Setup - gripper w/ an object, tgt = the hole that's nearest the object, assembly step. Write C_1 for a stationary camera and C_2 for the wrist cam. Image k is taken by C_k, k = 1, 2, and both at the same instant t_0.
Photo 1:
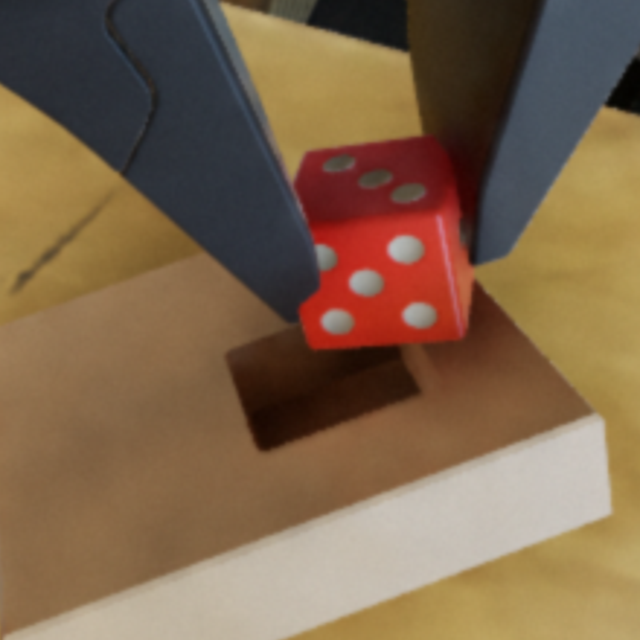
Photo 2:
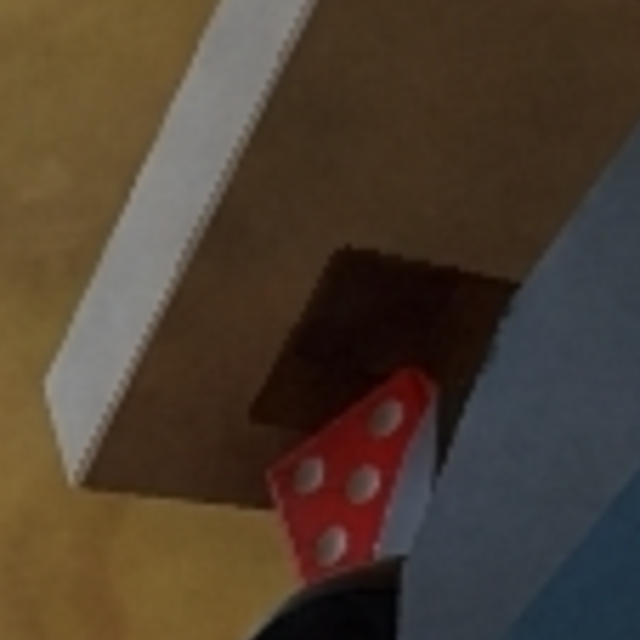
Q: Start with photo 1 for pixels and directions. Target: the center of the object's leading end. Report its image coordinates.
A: (395, 302)
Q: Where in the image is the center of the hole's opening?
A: (327, 367)
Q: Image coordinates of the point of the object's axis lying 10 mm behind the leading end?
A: (377, 219)
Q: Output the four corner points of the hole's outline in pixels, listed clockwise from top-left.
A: (218, 354), (385, 292), (451, 382), (259, 453)
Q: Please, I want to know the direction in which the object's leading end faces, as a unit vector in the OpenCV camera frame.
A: [0.25, 0.76, 0.59]
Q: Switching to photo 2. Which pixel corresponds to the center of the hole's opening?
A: (388, 354)
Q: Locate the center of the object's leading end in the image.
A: (388, 458)
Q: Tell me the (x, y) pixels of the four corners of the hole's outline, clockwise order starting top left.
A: (337, 244), (539, 280), (433, 452), (240, 426)
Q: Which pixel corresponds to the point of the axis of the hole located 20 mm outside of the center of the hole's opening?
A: (462, 543)
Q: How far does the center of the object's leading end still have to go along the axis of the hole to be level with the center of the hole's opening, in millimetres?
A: 2.0 mm
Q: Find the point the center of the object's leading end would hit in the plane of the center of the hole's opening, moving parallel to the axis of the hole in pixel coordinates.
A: (381, 440)
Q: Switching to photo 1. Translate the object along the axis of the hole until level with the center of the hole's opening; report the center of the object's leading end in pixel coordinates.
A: (398, 317)
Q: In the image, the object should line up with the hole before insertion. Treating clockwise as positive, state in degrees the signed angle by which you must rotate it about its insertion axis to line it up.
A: -26°
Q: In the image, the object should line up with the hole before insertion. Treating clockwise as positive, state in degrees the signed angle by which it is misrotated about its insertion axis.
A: +26°
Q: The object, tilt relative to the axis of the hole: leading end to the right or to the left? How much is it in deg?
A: 0°
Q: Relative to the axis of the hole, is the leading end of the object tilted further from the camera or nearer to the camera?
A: further
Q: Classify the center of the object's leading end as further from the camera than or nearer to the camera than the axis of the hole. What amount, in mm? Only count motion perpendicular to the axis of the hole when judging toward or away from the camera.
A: further, 5.4 mm
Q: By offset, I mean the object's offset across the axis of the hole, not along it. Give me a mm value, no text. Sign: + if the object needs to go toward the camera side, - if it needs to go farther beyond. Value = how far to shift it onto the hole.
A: 5.4
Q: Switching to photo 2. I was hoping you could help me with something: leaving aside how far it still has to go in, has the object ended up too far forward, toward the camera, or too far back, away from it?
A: back
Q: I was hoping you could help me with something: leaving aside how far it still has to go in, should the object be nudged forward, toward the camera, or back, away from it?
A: forward
